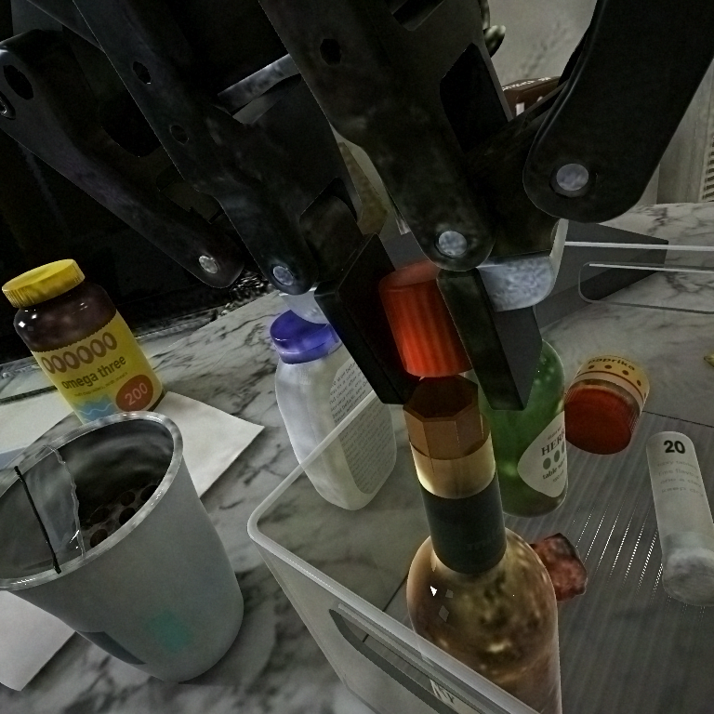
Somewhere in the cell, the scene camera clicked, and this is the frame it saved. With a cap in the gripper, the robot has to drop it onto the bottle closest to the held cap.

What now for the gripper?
Swing the cap's rear end 4° right and 13° towards the camera, pivoting on its lower end. Shift the cap 4.0 mm left and 2.8 mm towards the camera. Then push it straight on.
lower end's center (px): x=450, y=355
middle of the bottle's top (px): x=440, y=396
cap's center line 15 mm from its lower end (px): x=435, y=294
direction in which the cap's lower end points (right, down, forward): [0.29, 0.90, 0.32]
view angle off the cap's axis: 69°
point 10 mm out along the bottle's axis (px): x=434, y=362
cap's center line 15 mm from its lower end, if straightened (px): x=441, y=298
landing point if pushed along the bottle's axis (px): x=455, y=386
